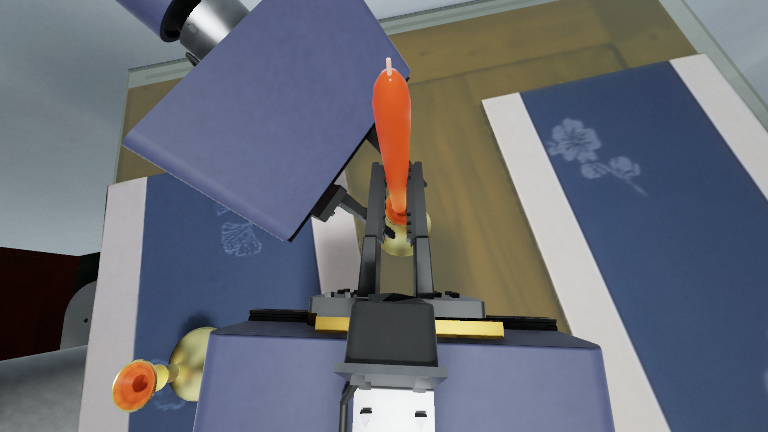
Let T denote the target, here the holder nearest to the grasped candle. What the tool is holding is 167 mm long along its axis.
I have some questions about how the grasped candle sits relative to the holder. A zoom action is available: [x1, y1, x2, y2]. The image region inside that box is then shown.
[360, 160, 460, 260]
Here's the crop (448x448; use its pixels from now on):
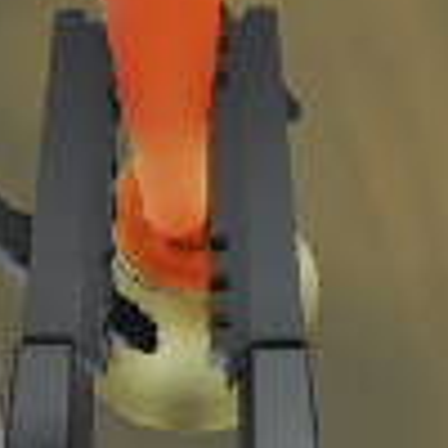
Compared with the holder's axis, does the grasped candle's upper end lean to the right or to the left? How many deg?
Left, 1°
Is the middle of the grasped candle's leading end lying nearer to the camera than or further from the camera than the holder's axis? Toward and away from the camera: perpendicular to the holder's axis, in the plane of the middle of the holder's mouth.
Nearer
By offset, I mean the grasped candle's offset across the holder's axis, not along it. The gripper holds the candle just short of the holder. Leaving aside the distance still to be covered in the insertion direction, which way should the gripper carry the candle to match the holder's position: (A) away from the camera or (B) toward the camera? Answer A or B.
A
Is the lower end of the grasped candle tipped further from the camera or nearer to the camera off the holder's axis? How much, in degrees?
Further, 9°
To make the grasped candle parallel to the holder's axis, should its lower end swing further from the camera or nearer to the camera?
Nearer
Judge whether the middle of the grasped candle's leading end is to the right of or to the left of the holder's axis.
Left
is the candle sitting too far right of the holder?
no
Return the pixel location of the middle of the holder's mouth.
(191, 213)
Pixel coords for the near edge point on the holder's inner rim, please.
(190, 288)
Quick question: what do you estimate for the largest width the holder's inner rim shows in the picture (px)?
157 px
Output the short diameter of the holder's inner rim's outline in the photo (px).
147 px
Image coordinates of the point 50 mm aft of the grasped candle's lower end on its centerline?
(171, 148)
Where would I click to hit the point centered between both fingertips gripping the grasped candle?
(166, 45)
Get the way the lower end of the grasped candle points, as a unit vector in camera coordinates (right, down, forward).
[0.07, 0.14, 0.99]
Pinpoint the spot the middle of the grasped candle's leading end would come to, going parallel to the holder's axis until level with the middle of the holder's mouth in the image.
(175, 222)
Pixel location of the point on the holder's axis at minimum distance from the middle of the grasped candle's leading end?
(192, 198)
